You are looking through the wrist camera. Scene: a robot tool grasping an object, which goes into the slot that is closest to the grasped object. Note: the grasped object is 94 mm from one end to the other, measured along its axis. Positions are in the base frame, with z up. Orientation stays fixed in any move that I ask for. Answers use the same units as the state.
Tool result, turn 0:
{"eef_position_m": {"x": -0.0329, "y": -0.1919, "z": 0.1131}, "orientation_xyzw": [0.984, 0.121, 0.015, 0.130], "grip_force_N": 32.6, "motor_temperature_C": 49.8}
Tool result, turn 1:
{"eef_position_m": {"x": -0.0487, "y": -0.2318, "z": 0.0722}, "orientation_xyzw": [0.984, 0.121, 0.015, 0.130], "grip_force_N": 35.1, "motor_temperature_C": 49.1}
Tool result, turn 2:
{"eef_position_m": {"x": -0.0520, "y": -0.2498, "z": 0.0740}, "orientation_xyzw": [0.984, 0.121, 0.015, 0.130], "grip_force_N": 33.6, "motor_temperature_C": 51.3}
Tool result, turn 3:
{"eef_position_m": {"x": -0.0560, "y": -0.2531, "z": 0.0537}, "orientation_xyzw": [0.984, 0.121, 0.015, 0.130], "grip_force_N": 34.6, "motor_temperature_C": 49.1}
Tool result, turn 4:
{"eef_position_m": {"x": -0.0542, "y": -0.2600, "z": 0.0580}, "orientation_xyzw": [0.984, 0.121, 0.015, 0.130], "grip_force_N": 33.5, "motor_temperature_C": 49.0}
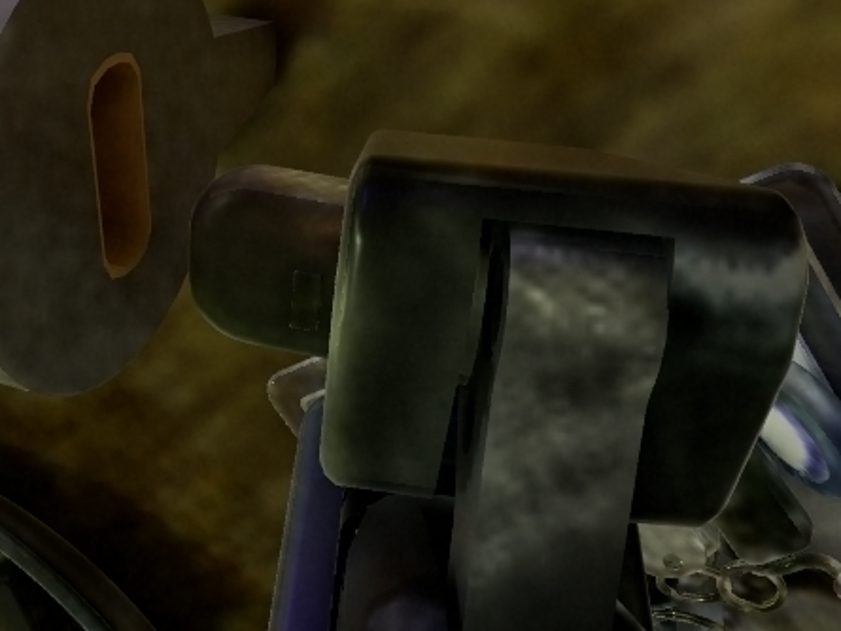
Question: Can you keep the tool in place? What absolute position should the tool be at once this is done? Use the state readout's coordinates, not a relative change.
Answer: {"x": -0.0542, "y": -0.2600, "z": 0.0580}
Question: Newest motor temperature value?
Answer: 49.0 C
